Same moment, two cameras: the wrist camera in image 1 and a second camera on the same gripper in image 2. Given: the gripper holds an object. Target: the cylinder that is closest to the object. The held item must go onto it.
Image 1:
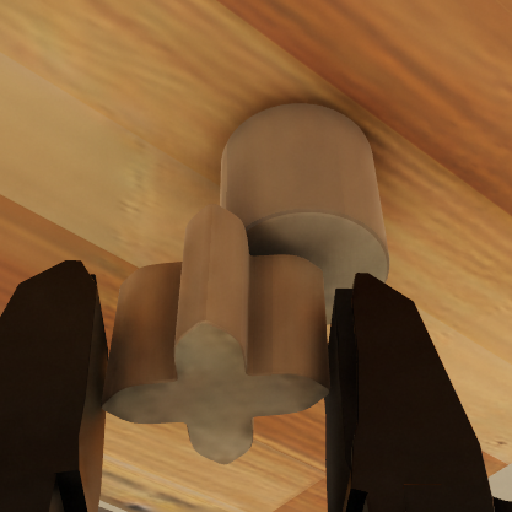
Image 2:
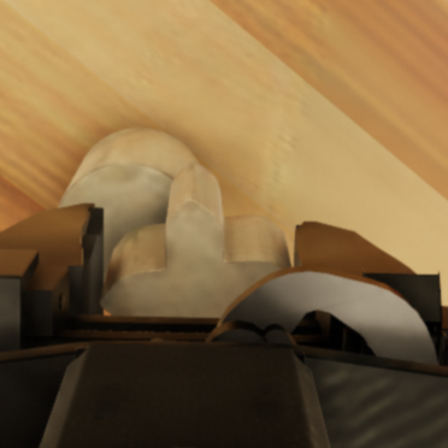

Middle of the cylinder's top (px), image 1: x=304, y=274
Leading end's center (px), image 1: x=221, y=279
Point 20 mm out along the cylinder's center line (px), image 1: x=311, y=368
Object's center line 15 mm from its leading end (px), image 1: x=218, y=349
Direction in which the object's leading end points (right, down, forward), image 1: [-0.04, -0.67, 0.75]
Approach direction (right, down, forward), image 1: [-0.06, -0.67, 0.74]
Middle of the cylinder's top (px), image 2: x=128, y=233
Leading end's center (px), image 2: x=198, y=243
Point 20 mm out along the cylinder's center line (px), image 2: x=116, y=270
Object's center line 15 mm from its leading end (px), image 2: x=198, y=272
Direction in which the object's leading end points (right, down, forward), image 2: [-0.04, -0.28, 0.96]
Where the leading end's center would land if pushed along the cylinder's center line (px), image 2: x=199, y=239
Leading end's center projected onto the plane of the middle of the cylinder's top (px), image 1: x=221, y=269
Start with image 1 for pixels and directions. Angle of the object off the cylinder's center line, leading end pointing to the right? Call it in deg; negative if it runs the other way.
+1.1
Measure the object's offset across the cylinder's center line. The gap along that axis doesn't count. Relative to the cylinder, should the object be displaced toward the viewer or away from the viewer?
Away from the viewer
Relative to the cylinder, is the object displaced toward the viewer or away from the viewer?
Toward the viewer
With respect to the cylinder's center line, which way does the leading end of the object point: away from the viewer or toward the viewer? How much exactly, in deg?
0.5° away
